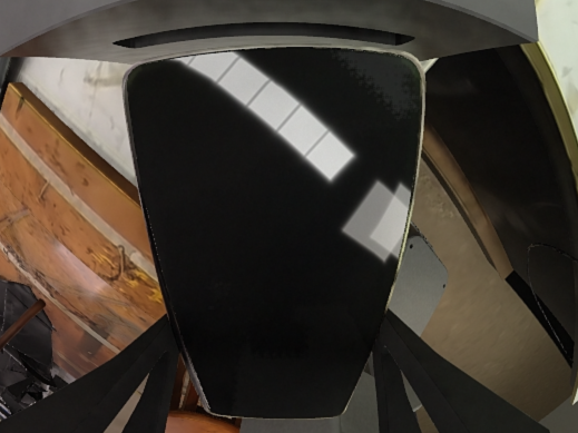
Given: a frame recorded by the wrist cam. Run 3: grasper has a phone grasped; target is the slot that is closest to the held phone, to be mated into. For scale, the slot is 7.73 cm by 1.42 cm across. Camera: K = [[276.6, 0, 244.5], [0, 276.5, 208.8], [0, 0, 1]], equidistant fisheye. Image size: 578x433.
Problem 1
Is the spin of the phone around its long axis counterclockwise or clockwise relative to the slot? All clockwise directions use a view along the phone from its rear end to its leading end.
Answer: clockwise
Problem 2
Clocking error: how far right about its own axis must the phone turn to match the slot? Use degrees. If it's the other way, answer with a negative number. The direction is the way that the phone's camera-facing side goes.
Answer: -2
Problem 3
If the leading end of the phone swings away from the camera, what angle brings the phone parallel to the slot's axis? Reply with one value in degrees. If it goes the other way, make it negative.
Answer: +1
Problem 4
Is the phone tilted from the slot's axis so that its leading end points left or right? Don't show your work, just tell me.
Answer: left
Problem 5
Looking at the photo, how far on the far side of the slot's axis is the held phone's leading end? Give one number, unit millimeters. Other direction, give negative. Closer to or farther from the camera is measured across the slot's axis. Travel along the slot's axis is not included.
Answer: -2.7
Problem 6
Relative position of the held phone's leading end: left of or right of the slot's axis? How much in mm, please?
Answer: right, 2.8 mm
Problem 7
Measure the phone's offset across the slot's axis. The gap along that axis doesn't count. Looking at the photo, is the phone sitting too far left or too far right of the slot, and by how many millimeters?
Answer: Too far right, 2.8 mm
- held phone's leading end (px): (268, 45)
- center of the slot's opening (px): (257, 29)
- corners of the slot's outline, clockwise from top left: (107, 43), (418, 37), (397, 46), (134, 49)
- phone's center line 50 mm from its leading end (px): (275, 232)
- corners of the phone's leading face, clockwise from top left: (123, 62), (417, 49), (398, 54), (144, 64)
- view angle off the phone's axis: 80°
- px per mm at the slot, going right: 4.0
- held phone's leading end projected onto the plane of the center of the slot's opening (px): (268, 27)
